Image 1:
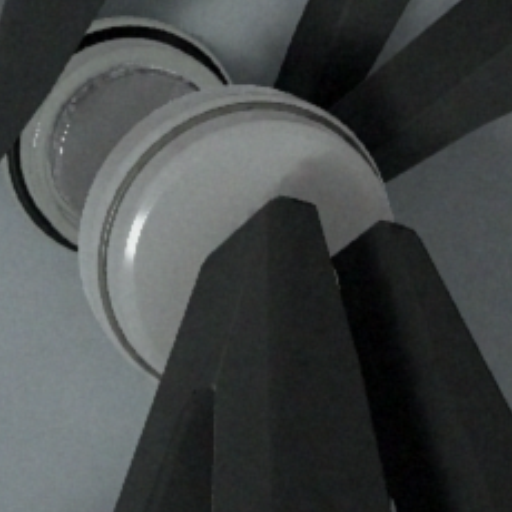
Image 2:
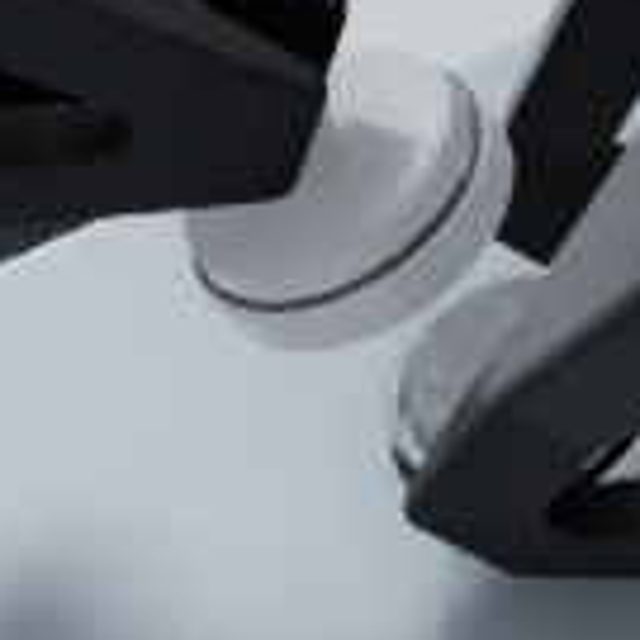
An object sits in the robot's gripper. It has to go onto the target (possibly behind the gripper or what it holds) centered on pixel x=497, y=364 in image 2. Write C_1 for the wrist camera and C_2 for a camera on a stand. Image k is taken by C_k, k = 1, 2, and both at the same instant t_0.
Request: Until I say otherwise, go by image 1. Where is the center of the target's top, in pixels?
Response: (143, 156)
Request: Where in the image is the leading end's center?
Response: (229, 235)
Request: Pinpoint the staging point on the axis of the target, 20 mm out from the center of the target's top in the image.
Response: (199, 203)
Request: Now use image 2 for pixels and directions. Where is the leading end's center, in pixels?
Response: (360, 224)
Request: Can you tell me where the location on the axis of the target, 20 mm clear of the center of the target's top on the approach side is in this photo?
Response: (404, 245)
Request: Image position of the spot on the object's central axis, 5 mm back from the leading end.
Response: (335, 190)
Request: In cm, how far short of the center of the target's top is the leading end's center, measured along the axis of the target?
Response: 2.59 cm
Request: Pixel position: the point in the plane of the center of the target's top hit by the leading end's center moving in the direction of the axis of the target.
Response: (483, 378)
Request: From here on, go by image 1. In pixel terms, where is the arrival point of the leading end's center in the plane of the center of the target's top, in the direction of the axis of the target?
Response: (153, 169)
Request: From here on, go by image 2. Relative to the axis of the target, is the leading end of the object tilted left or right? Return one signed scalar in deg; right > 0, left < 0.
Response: -1
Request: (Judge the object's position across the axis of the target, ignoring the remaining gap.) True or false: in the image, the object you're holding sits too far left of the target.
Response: True
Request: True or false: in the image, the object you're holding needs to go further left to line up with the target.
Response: False
